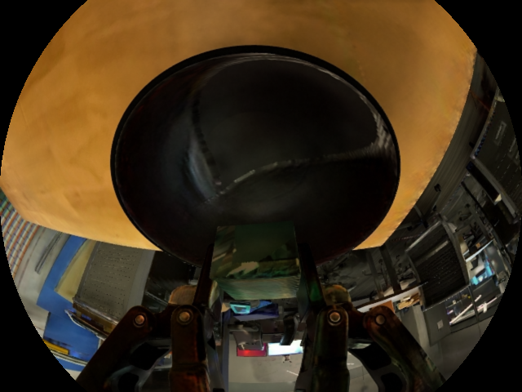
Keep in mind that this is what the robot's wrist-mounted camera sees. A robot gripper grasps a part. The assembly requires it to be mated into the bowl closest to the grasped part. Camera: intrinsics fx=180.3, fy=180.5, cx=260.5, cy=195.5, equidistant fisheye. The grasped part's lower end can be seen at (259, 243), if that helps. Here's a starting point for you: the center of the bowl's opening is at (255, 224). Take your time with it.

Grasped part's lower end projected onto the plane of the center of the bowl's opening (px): (259, 233)
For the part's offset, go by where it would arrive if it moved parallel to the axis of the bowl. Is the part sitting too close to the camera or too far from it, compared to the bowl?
Too far
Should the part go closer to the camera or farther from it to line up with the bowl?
Closer
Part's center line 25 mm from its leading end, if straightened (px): (260, 285)
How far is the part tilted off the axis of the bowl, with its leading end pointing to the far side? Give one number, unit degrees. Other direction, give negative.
0
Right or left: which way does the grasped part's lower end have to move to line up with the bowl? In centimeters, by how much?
Left, 0.27 cm
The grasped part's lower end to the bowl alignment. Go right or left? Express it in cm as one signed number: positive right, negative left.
-0.27
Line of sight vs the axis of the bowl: 54 degrees
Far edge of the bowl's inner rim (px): (256, 276)
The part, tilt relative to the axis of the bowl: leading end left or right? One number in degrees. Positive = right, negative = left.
+1
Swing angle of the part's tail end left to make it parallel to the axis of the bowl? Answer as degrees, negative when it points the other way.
-1
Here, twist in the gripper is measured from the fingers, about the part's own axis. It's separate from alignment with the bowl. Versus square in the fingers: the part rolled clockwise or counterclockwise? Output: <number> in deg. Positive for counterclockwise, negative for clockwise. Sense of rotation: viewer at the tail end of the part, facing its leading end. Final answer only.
+8
